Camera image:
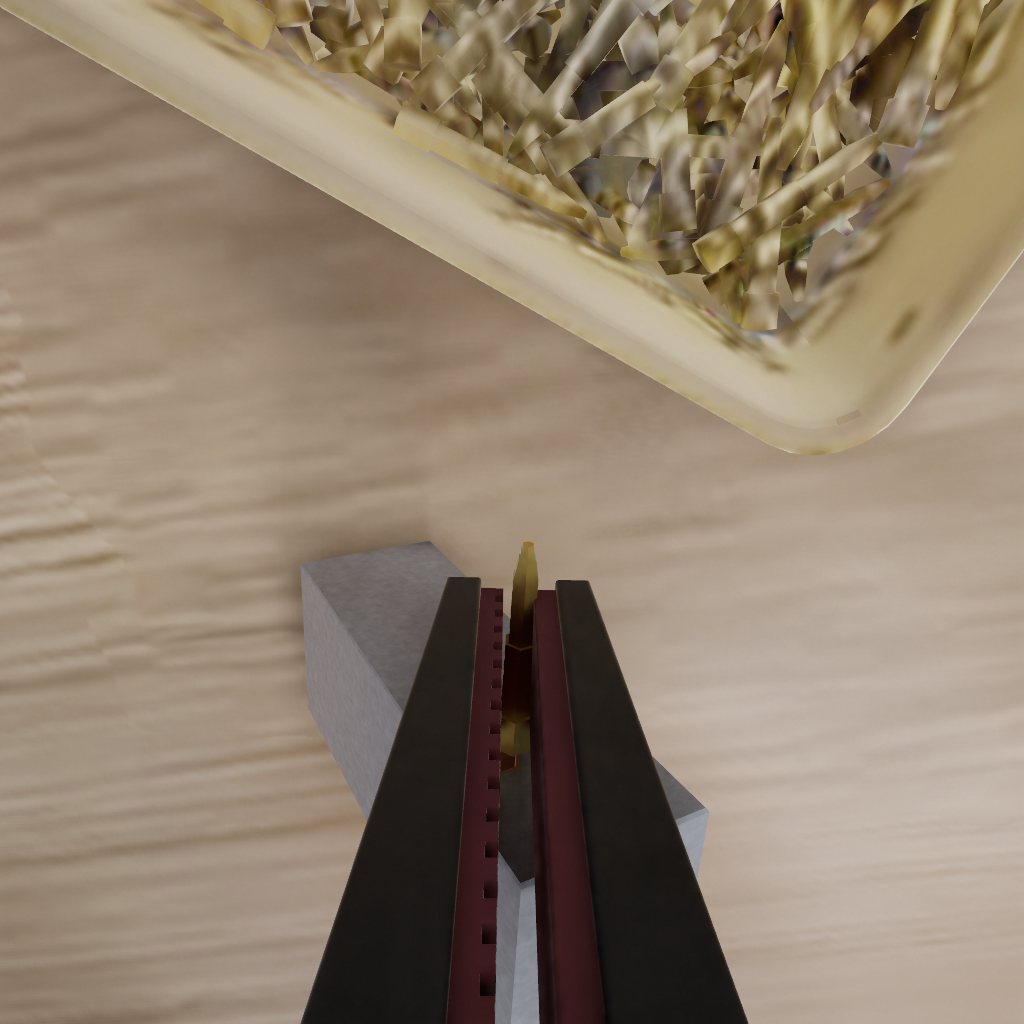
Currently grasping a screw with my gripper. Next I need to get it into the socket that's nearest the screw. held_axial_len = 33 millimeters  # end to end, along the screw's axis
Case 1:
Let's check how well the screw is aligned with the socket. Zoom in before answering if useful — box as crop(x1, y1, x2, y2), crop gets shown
crop(360, 530, 670, 840)
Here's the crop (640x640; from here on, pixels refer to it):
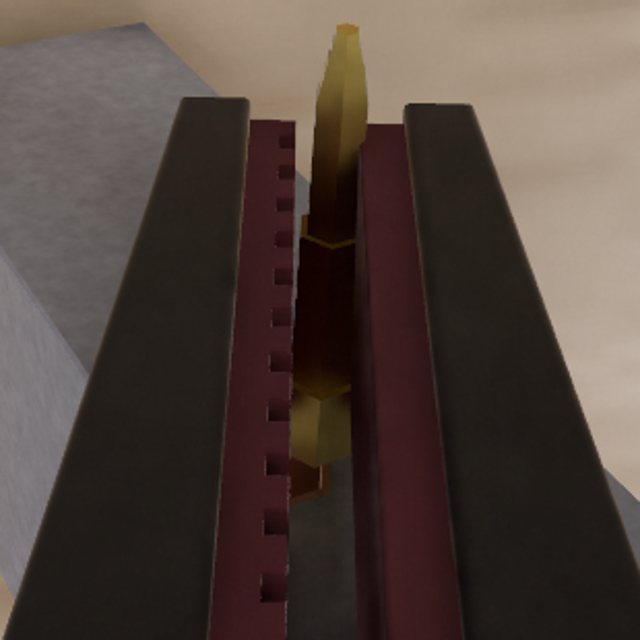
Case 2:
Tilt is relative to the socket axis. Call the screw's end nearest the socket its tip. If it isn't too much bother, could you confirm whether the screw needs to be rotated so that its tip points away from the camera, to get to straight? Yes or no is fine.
No
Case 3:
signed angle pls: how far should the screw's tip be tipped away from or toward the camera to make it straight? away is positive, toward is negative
-4°
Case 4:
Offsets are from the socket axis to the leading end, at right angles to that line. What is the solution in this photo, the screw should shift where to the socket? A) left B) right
A
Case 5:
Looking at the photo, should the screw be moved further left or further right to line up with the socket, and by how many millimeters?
Further left, 2.6 mm
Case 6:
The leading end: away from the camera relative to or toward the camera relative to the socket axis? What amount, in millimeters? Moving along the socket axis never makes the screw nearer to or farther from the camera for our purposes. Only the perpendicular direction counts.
0.3 mm away
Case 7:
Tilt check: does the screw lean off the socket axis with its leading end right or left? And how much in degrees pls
1° left
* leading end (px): (315, 437)
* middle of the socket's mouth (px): (277, 468)
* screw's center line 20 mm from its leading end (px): (334, 202)
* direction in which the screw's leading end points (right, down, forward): [-0.06, 0.89, 0.45]
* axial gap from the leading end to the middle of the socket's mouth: 2.7 mm
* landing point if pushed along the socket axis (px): (313, 468)
